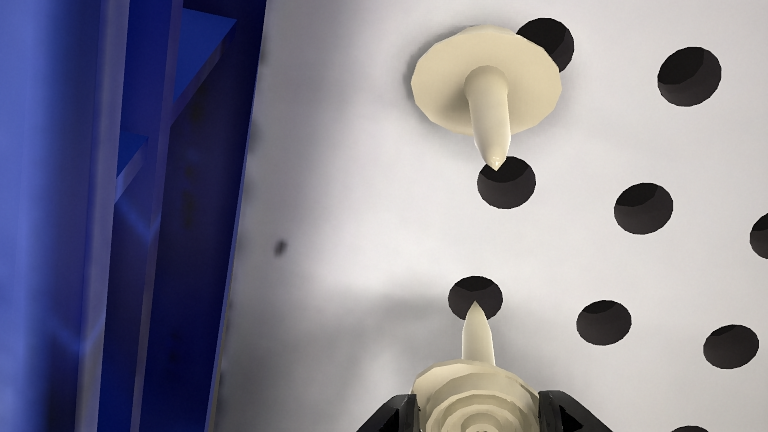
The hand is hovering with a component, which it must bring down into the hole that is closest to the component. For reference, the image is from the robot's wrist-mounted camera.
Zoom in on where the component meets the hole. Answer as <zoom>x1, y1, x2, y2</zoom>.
<zoom>390, 242, 580, 432</zoom>
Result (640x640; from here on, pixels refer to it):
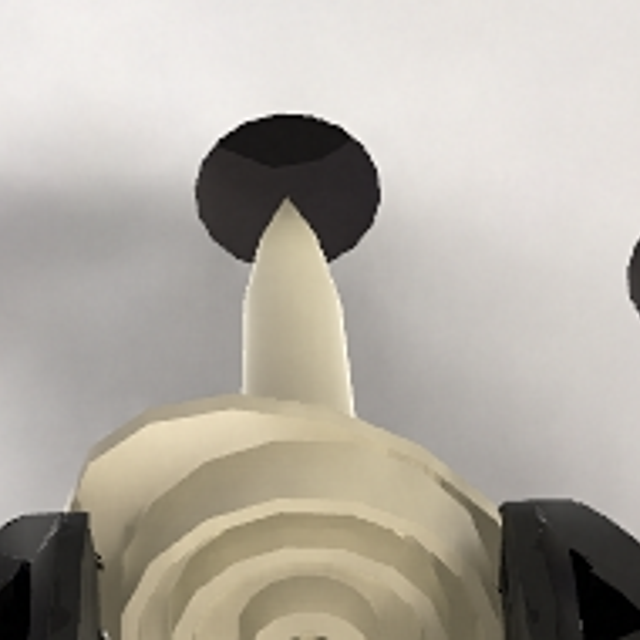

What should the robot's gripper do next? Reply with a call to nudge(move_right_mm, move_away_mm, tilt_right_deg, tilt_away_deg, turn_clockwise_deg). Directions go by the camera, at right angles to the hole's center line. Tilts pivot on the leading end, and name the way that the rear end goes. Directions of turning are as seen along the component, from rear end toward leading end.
nudge(0.1, 0.0, 0, 0, 0)
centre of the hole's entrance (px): (287, 193)
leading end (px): (286, 196)
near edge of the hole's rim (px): (283, 113)
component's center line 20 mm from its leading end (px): (297, 411)
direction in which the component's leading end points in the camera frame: [0.06, -0.45, 0.89]
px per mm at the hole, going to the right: 18.2
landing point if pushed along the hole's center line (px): (286, 192)
